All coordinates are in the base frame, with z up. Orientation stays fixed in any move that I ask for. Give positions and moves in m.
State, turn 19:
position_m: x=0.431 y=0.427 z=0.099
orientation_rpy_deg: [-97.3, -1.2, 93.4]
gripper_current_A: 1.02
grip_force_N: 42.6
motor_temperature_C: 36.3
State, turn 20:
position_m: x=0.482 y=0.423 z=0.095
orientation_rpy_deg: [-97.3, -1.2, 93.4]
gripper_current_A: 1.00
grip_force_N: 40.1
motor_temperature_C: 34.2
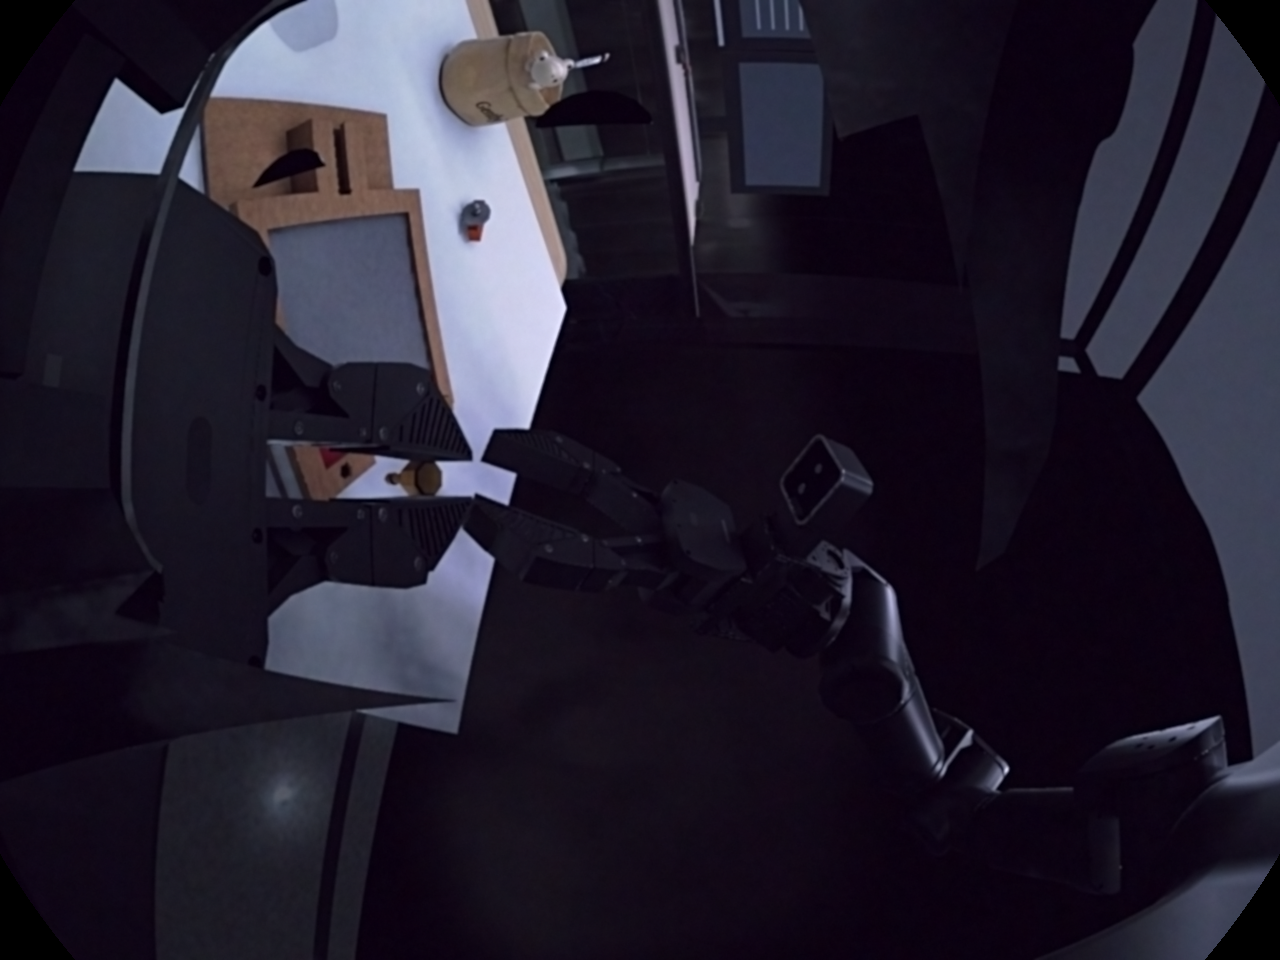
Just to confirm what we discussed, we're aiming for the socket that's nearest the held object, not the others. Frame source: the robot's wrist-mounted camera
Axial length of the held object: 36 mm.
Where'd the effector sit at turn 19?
x=0.431 y=0.427 z=0.099
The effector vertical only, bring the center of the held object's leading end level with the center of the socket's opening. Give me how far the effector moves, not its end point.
x=0.000 y=0.000 z=-0.030
